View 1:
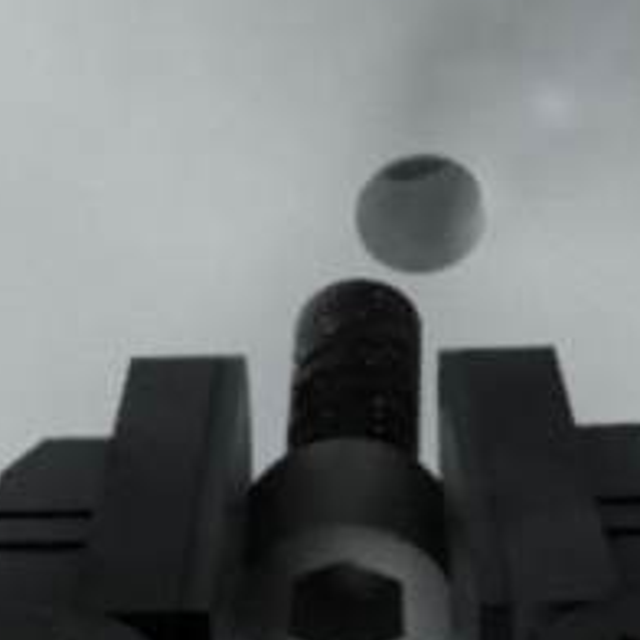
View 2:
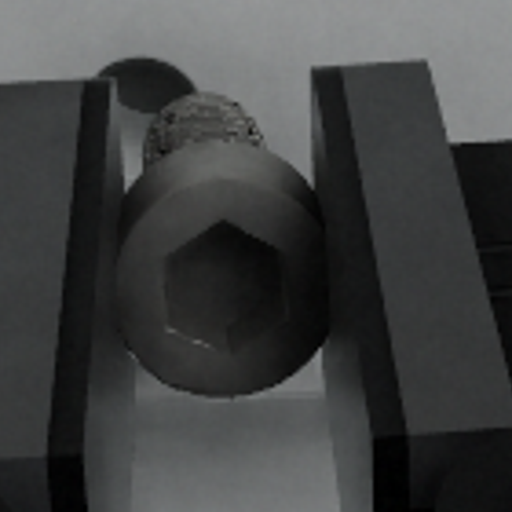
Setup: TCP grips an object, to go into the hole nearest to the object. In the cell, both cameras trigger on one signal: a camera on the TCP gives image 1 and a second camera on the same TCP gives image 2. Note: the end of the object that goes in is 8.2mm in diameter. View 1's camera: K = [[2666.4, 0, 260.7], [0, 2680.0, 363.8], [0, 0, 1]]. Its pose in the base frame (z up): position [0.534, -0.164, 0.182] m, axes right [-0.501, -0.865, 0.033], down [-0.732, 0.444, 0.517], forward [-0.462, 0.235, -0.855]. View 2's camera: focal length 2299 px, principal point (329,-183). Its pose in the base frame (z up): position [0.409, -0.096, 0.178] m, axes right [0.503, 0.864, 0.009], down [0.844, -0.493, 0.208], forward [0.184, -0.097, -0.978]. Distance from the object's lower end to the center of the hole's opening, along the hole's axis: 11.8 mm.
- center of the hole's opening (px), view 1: (422,215)
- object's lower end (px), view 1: (358,326)
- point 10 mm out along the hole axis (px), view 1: (435,286)
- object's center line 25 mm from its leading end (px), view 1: (346,574)
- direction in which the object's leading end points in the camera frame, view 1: [0.06, -0.59, 0.81]
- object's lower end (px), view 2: (203,152)
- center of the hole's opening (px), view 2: (140,118)
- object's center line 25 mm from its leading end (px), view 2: (223,271)
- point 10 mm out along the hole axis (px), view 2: (129,168)
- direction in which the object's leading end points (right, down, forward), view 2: [-0.10, -0.13, 0.99]
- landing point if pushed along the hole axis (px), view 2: (211,94)
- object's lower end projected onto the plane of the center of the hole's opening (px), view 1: (347,239)
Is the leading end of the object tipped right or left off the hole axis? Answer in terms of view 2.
left
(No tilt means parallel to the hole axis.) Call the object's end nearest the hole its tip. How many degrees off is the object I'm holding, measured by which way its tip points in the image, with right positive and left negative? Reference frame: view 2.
-4°
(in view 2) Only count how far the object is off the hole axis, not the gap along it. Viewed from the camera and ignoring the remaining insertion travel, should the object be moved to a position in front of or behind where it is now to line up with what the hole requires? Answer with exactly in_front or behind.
behind
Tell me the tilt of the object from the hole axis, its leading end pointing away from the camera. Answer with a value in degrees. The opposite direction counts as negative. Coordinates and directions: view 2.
6
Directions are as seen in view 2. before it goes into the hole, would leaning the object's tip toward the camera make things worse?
no
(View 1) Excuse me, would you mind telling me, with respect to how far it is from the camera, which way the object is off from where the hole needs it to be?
Too far from the camera
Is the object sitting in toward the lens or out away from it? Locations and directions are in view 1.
out
